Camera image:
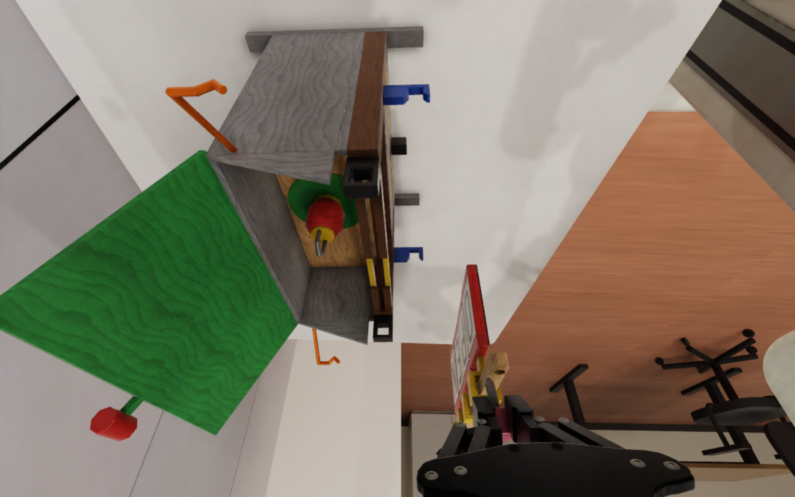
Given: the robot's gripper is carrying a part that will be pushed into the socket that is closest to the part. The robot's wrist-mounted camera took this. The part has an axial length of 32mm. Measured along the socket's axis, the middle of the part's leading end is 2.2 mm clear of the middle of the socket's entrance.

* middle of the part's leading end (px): [488, 378]
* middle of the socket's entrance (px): [498, 372]
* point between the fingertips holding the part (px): [496, 410]
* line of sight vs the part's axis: 64.2 deg
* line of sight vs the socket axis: 71.1 deg
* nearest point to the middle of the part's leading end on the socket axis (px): [499, 376]
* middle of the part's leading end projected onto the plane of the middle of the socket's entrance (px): [487, 374]

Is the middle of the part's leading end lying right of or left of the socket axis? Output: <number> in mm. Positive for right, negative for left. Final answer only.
-6.3

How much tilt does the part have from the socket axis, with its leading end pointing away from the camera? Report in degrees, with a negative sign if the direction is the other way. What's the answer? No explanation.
7.5
